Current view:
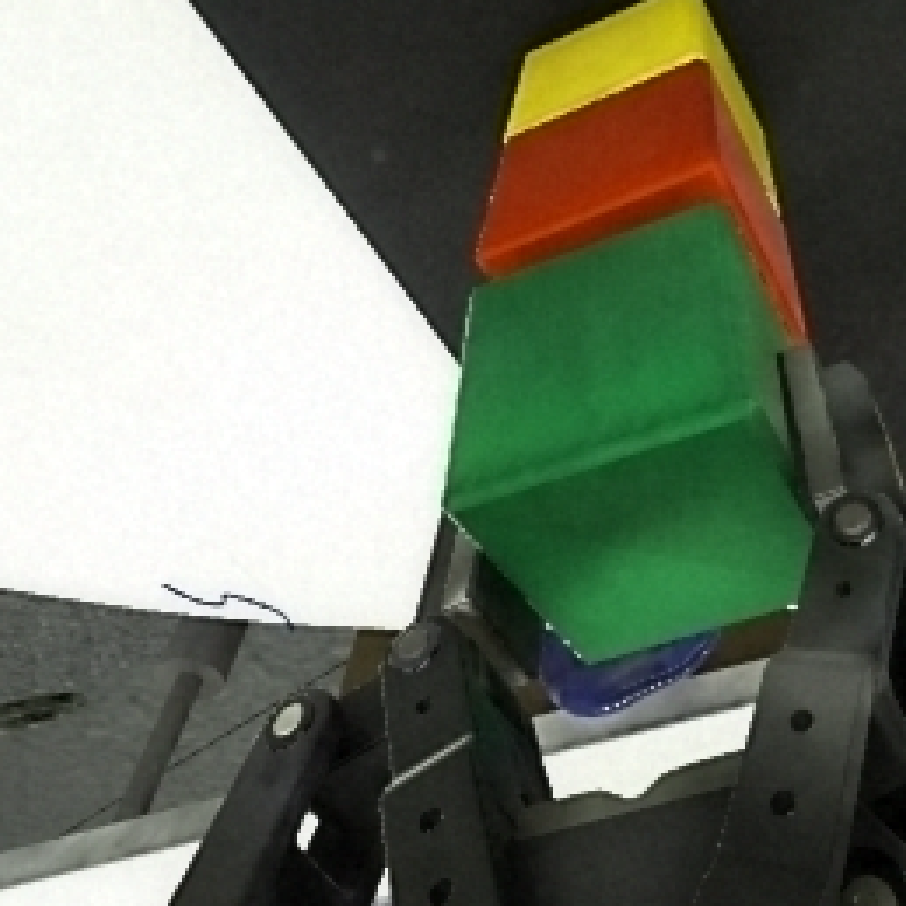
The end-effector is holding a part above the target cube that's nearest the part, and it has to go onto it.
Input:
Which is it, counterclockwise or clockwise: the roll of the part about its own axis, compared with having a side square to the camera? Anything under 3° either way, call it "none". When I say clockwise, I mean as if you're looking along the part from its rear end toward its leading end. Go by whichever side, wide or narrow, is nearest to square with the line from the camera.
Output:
counterclockwise
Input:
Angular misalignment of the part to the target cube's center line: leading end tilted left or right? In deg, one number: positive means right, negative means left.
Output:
-2
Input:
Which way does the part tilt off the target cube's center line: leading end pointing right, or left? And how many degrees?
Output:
left, 2°
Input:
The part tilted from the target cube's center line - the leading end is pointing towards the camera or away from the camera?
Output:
towards
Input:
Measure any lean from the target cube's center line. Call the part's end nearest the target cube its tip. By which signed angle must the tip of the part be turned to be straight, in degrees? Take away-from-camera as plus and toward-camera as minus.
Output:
+6°
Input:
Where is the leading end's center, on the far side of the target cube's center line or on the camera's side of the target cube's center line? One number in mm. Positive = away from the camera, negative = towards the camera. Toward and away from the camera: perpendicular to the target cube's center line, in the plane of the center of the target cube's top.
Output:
+3
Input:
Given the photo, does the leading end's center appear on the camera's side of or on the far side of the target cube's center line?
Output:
far side
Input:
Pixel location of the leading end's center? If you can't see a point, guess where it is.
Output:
(646, 332)
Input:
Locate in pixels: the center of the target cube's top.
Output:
(647, 310)
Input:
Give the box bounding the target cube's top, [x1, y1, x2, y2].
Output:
[472, 161, 809, 435]
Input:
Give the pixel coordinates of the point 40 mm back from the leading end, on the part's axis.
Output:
(655, 502)
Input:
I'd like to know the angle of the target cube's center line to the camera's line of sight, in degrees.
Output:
36°
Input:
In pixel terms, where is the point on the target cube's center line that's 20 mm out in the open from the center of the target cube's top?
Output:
(647, 377)
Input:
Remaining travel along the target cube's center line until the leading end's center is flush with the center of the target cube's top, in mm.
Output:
3 mm
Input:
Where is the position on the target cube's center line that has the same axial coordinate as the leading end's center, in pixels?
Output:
(647, 319)
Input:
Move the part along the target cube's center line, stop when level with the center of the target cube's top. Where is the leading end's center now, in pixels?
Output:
(647, 322)
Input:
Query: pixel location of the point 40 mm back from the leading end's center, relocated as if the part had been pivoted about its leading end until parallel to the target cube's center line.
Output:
(646, 485)
